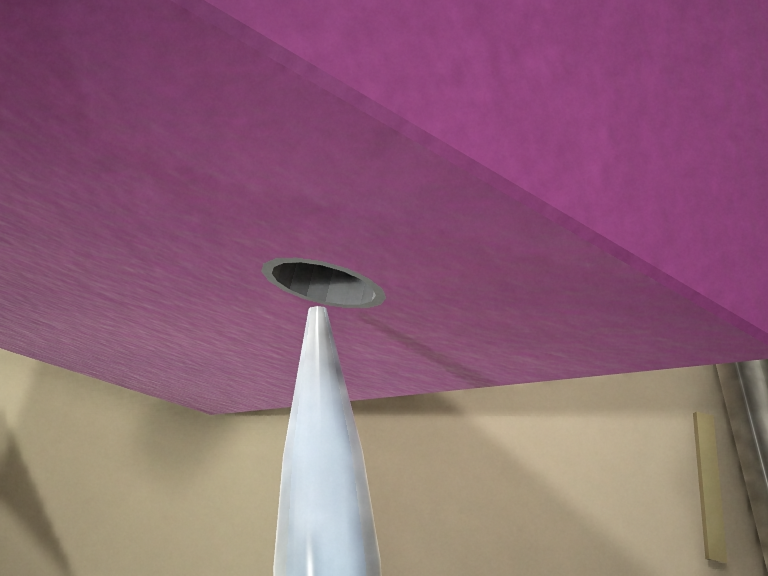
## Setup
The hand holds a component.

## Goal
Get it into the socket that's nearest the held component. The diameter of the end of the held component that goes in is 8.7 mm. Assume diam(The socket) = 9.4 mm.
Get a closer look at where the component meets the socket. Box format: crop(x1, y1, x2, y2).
crop(140, 170, 520, 550)
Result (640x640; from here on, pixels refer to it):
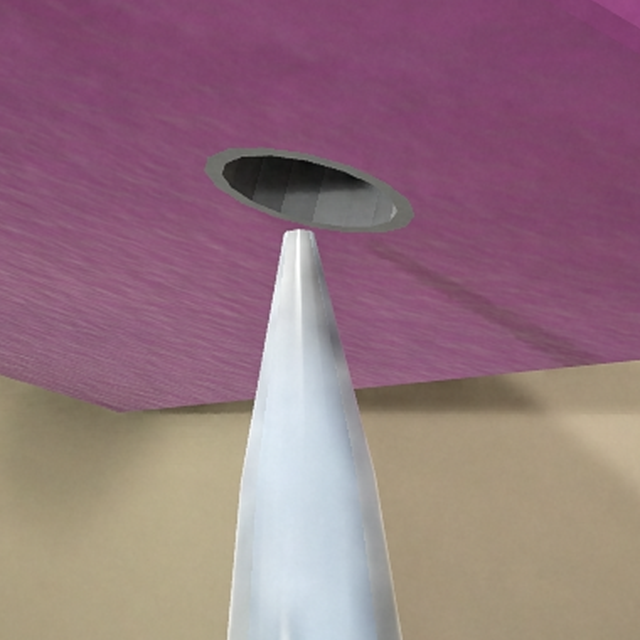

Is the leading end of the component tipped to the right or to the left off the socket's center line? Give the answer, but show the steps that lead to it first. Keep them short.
Leading end at x=298, y=234
10 mm back along its center line: x=306, y=419
If it were straight, that would be at x=253, y=413
The difference has a component of 52.7 px to the right
At about 19.39 px/mm, that's 52.7 / 19.39 = 2.7 mm
Its tail end leans asin(2.7 / 10) = 16° that way, so its leading end points to the left
Final answer: left

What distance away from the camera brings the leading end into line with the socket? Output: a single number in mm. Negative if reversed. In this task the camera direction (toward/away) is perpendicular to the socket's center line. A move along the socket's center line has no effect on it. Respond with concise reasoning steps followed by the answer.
Leading end at x=298, y=234, socket at x=309, y=193
Gap along the axis ≈ 1.7 mm
Pushed straight in, it lands at x=306, y=205
Its miss has a component of 12.6 px further from the camera
Scale that way ≈ 5.97 px/mm
Offset = 12.6 / 5.97 = 2.1 mm
Final answer: -2.1
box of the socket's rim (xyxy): [222, 155, 395, 226]
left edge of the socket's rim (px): x=221, y=170
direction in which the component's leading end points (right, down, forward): [-0.06, -0.95, 0.30]
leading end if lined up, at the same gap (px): x=301, y=222
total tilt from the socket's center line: 16 degrees
